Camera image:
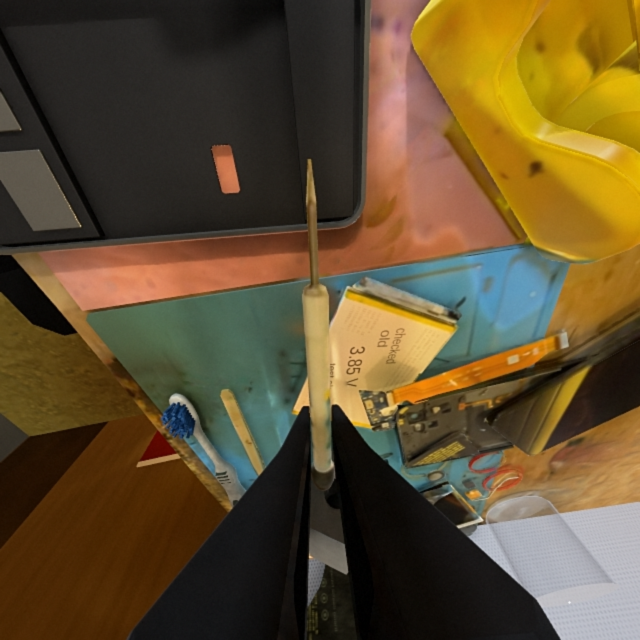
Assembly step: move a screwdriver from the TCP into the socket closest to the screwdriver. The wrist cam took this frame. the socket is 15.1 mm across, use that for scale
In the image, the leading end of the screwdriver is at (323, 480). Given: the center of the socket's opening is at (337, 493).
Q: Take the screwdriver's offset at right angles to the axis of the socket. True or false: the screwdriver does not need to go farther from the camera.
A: False
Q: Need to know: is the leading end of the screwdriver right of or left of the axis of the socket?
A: Left
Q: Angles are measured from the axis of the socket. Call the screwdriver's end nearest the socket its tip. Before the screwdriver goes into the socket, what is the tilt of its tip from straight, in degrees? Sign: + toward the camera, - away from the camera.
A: +4°
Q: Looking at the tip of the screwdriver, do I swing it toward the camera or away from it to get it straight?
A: Away
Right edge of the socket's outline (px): (350, 493)
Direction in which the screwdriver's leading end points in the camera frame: [0.03, 0.90, 0.43]
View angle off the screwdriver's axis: 30°
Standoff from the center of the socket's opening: 28.0 mm
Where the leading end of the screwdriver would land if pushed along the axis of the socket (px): (324, 507)
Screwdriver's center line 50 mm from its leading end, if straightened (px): (319, 413)
